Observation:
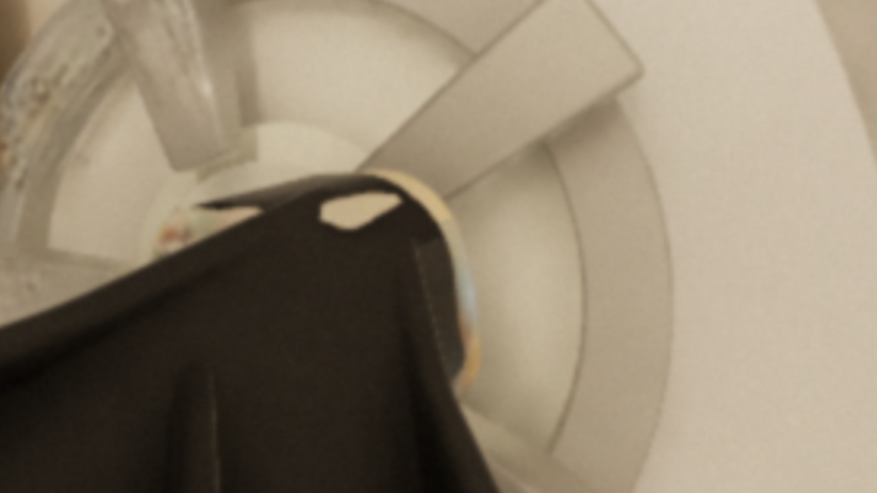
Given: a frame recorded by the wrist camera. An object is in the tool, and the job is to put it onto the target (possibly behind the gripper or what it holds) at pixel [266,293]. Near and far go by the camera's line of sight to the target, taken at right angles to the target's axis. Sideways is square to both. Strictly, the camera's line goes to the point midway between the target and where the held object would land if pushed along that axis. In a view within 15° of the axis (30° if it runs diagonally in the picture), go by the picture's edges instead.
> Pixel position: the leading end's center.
(392, 281)
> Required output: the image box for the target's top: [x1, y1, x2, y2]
[148, 161, 391, 428]
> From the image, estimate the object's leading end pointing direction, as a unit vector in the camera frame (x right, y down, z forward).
[0.60, -0.16, 0.78]
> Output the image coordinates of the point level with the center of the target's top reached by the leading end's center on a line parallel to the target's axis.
(439, 253)
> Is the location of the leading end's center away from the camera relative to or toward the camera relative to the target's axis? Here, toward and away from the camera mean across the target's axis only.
toward
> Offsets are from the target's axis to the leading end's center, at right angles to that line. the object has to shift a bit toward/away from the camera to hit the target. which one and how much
away, 29 mm
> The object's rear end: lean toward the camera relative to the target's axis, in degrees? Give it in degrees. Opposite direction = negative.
-28
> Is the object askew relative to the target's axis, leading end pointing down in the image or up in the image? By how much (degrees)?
0 deg
